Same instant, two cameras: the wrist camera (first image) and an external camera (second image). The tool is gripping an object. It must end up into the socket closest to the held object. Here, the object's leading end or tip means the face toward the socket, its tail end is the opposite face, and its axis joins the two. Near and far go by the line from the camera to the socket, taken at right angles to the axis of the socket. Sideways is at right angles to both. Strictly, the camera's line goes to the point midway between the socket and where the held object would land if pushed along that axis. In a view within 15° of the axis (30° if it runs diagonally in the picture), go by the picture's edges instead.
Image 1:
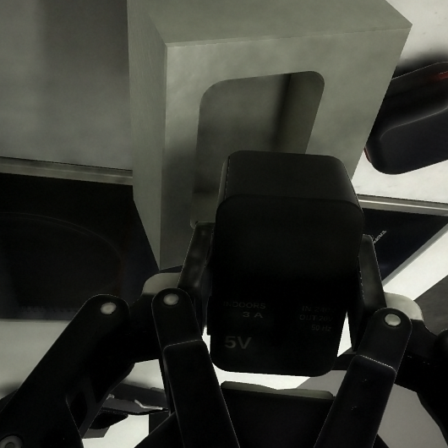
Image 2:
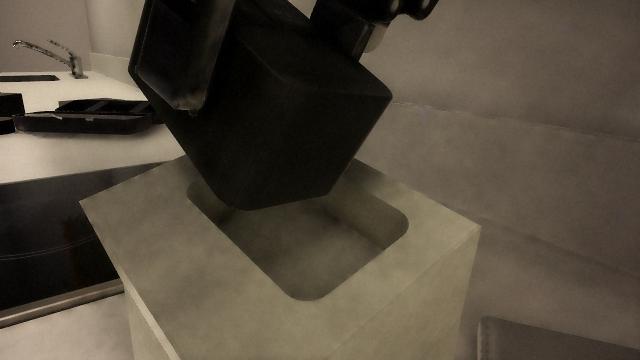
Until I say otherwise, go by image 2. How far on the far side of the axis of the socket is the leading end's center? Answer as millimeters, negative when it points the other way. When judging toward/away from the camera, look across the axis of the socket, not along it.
18
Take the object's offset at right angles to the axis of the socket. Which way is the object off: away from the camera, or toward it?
away
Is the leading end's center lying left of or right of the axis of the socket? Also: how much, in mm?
15 mm left
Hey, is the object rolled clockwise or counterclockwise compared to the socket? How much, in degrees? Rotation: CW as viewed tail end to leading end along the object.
0.6° counterclockwise
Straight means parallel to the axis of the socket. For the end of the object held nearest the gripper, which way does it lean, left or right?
right
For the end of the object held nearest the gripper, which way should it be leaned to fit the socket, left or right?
left
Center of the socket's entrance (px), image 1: [252, 160]
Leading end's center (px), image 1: [276, 238]
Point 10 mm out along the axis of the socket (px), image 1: [261, 176]
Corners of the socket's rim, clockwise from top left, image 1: [201, 82], [329, 68], [287, 214], [188, 235]
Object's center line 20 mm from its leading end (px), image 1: [278, 264]
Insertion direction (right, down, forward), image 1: [-0.37, -0.74, 0.57]
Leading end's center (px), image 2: [230, 129]
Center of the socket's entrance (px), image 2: [289, 204]
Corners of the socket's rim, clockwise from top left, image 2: [178, 188], [280, 139], [420, 222], [304, 312]
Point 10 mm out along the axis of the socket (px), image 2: [286, 182]
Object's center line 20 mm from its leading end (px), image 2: [252, 80]
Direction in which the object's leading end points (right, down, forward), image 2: [-0.46, 0.73, 0.50]
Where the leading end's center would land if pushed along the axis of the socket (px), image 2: [242, 183]
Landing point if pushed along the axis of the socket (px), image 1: [254, 198]
